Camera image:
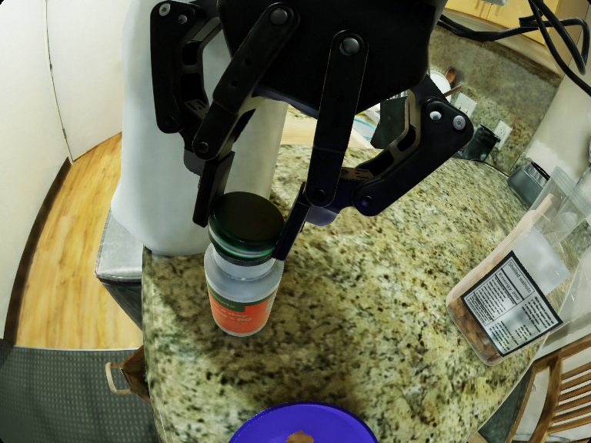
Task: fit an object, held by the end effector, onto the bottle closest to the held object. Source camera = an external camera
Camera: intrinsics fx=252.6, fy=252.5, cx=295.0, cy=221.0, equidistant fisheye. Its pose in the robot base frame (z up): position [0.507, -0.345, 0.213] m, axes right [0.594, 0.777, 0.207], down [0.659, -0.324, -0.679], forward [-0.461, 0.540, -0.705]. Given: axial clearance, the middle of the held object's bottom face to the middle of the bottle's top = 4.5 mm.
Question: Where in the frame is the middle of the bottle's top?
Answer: [246, 238]
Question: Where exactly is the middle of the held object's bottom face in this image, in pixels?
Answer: [243, 232]
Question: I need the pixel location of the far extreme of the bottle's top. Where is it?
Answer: [248, 214]
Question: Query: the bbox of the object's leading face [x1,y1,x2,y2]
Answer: [207, 208, 277, 262]
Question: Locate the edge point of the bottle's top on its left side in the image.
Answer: [212, 234]
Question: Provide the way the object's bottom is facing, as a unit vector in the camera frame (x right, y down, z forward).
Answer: [-0.36, 0.71, 0.61]
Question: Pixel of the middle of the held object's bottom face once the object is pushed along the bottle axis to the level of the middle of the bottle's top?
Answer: [242, 238]
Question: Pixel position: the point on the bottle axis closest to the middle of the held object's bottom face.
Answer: [246, 232]
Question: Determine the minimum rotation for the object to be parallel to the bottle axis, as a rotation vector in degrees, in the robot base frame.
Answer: [10, -2, 0]
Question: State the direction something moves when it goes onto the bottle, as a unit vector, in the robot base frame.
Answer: [0.00, 0.00, -1.00]
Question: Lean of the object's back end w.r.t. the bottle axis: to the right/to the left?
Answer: Right
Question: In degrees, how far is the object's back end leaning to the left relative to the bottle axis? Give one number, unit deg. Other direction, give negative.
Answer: -9
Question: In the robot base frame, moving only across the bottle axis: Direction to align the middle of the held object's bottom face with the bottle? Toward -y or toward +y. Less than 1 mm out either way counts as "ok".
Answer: +y
